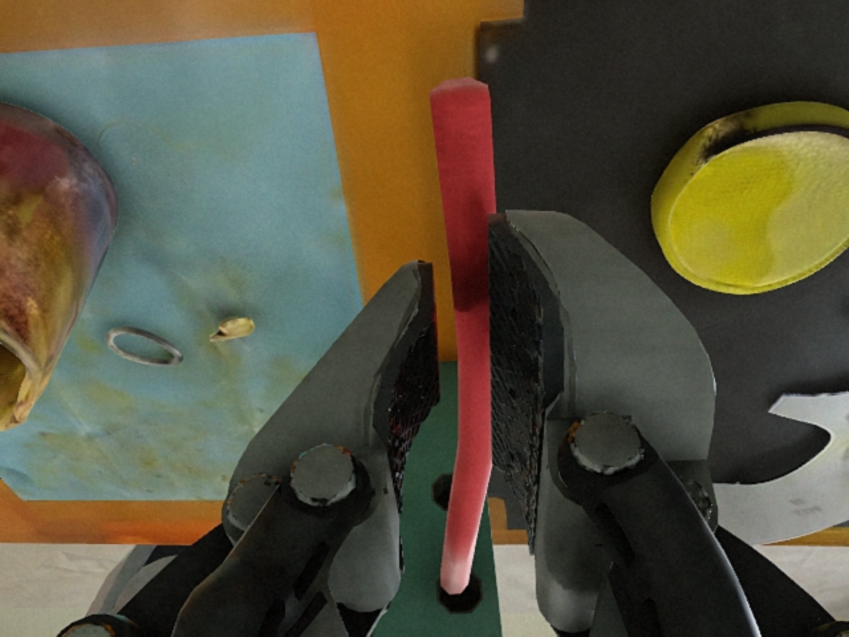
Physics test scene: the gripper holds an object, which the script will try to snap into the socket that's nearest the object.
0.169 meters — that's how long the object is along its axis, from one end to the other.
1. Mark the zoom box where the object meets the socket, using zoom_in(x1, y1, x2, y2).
zoom_in(380, 497, 520, 637)
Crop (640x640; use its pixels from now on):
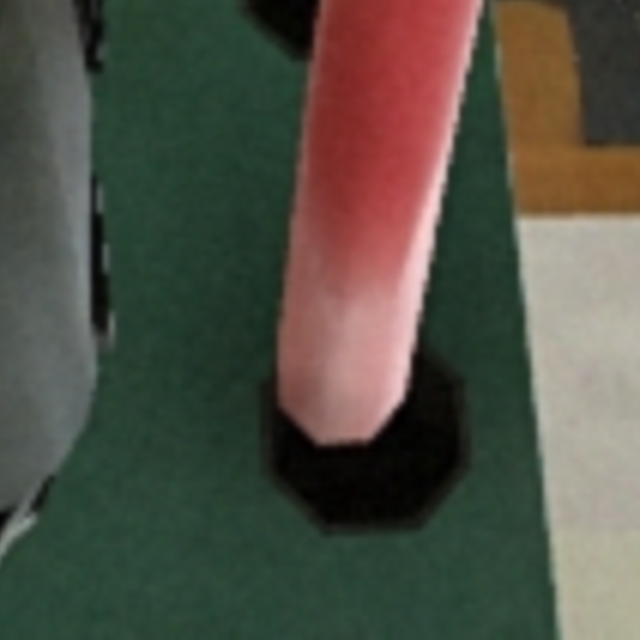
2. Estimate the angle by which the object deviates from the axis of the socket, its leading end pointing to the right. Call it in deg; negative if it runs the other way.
-1
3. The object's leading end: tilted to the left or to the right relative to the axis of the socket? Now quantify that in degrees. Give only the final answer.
left, 1°
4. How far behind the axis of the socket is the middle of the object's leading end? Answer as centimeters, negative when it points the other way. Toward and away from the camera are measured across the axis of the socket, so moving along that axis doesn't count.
+0.03
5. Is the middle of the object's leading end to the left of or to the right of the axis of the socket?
left
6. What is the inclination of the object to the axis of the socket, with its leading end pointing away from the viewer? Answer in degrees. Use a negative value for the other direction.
0
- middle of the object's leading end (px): (340, 377)
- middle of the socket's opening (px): (364, 426)
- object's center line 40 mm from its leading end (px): (340, 102)
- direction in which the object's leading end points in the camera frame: [0.03, 0.67, 0.74]
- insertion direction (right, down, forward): [0.05, 0.67, 0.74]
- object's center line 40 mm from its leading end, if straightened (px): (330, 102)
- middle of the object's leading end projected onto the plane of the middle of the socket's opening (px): (342, 422)
